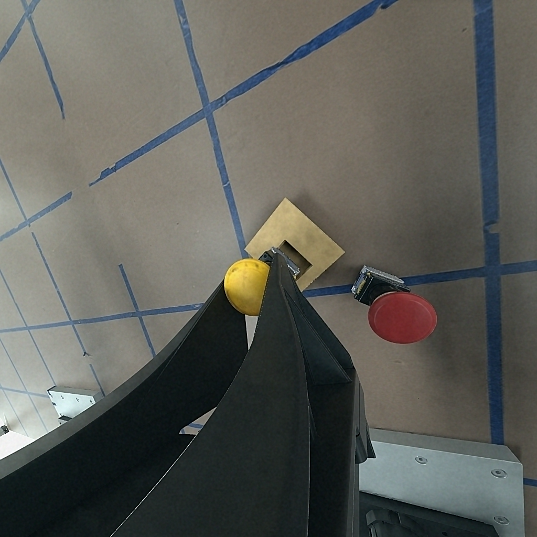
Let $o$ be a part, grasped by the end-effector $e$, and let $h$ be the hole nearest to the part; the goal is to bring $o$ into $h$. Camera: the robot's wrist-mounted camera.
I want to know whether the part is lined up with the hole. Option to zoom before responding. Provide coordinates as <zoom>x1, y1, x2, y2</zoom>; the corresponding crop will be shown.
<zoom>240, 220, 360, 340</zoom>
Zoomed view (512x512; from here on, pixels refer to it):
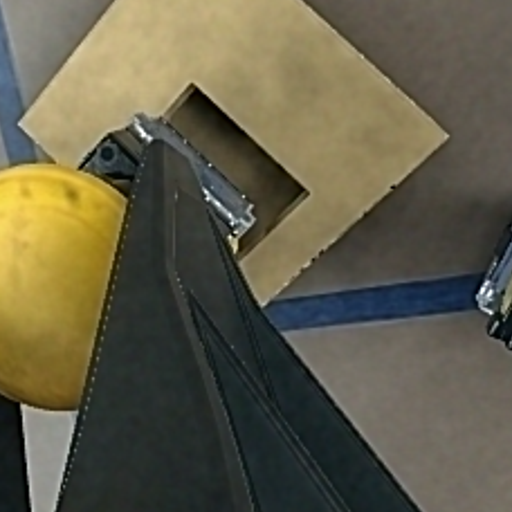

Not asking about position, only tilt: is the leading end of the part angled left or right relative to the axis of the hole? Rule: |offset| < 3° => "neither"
neither

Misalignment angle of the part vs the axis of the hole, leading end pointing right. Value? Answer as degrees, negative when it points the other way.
+0.5

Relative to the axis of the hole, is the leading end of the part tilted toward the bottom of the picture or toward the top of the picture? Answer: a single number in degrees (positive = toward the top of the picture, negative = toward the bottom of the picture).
-1.3

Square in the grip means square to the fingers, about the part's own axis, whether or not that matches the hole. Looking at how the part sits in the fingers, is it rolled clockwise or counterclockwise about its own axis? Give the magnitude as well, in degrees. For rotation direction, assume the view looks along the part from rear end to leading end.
Counterclockwise, 24.7°

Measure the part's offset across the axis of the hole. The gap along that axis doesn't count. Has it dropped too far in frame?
Yes

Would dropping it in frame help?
No

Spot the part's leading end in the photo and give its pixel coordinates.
[168, 199]

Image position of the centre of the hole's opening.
[206, 183]

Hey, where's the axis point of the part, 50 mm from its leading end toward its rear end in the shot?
[100, 249]

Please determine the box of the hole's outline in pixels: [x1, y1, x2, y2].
[110, 81, 311, 279]

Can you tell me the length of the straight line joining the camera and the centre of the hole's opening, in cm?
17.9 cm

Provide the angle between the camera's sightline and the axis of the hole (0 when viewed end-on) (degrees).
15.3°

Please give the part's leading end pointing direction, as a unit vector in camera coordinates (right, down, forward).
[0.31, -0.19, 0.93]

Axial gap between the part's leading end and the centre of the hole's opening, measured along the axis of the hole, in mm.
2.3 mm

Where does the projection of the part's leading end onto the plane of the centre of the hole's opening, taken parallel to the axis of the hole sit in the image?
[170, 198]
